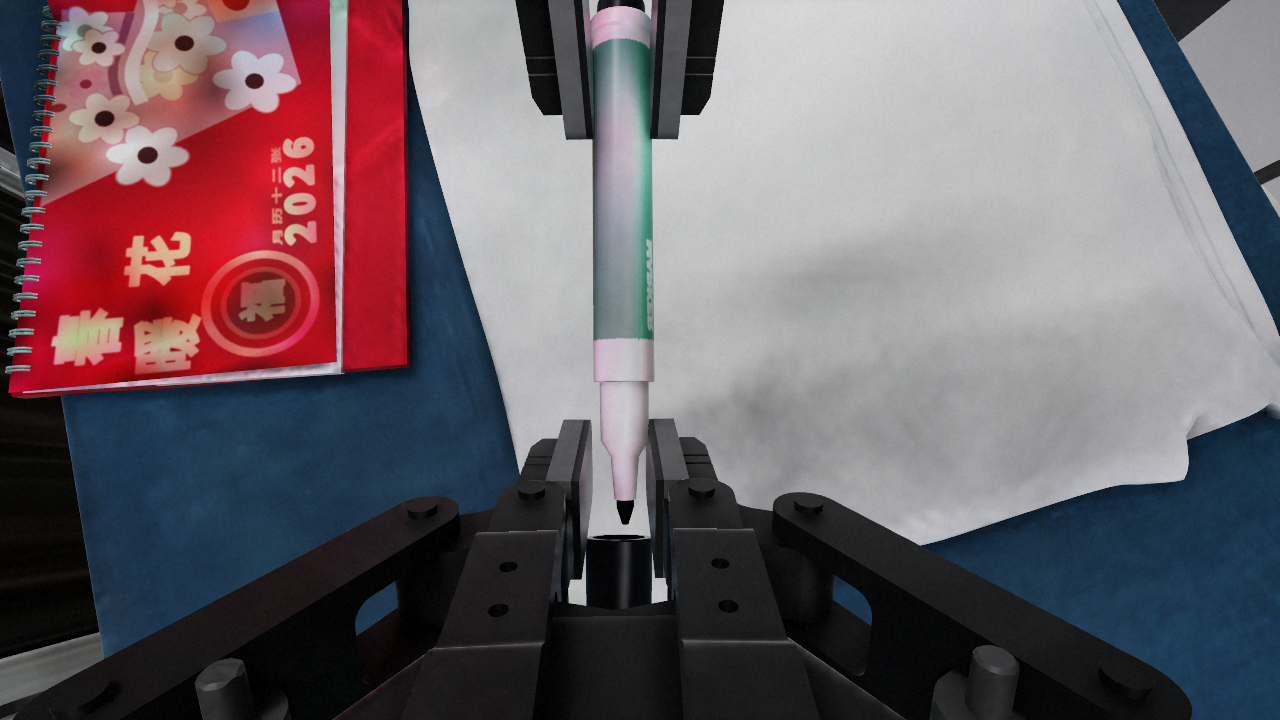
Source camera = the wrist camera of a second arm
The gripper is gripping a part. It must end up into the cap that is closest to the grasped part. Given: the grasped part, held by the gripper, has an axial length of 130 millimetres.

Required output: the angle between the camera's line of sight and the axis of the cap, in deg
85

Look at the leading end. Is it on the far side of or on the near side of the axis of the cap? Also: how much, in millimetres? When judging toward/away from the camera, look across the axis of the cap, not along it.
Can't tell exactly from this view: somewhere between 9.0 mm to the near side and 2.0 mm to the far side. A closer look or another angle would help.

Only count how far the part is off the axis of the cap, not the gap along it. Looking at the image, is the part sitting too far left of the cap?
No

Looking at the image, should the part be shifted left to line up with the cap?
Yes

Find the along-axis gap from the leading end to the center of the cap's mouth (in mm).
3.0

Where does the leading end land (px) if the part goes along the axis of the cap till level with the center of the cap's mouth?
(625, 536)

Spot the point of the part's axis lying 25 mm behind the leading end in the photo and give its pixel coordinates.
(624, 419)

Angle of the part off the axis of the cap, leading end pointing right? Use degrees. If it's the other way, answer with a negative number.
0

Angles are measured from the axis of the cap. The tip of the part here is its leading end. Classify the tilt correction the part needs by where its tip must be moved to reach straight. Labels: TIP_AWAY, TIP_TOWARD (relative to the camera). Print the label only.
TIP_TOWARD

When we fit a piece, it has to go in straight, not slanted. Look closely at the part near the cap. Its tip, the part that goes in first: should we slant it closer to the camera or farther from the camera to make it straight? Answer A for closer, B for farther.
A

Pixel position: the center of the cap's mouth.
(619, 537)

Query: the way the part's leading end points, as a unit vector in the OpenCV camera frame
[0.01, 1.00, -0.06]

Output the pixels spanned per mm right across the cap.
4.2

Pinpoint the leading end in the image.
(625, 524)

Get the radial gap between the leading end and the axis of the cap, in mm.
1.6
